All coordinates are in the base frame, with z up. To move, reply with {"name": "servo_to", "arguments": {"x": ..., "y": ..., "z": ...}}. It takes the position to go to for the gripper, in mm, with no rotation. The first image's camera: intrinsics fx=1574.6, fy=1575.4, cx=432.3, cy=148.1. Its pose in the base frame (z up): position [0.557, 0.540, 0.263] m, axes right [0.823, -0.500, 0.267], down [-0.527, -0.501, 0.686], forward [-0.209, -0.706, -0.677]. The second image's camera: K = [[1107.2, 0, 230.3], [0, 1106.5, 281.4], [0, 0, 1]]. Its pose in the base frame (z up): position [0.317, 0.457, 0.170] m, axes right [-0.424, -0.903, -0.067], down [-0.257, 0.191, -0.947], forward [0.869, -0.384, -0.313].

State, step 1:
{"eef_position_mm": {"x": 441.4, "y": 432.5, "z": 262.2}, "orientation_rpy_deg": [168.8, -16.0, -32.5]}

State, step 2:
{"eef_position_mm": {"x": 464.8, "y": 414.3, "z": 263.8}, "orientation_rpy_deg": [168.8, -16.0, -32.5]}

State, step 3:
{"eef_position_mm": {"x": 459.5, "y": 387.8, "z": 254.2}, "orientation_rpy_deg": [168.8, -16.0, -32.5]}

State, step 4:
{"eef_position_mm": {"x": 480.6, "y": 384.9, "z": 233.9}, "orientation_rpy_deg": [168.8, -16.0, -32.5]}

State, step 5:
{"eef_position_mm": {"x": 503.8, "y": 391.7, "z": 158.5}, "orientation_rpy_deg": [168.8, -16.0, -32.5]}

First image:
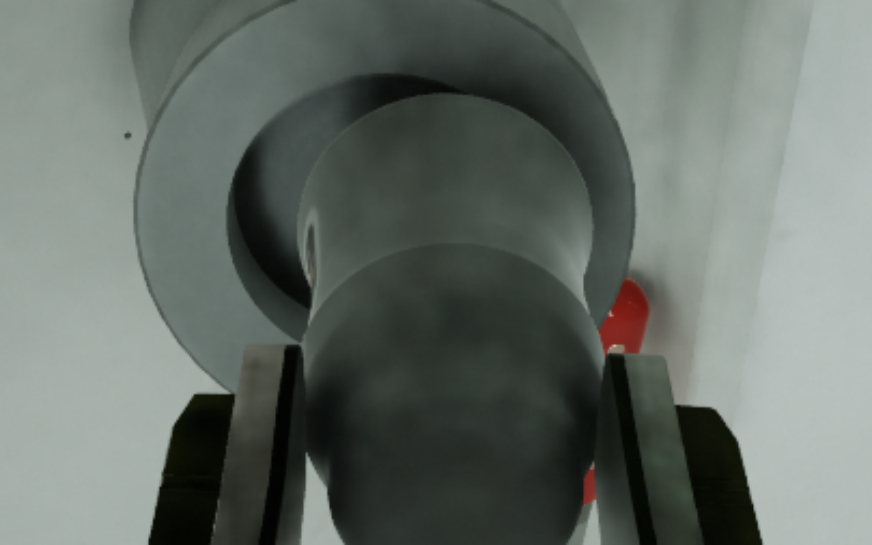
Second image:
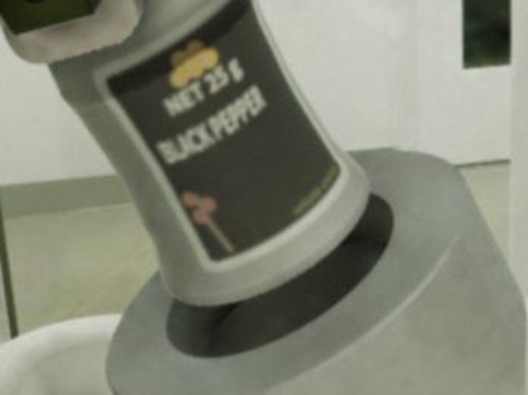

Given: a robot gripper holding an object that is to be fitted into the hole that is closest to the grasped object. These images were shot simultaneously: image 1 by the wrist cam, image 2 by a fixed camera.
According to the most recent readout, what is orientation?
[168.8, -16.0, -32.5]
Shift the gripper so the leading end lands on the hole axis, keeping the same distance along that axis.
{"name": "servo_to", "arguments": {"x": 496.0, "y": 395.6, "z": 156.8}}
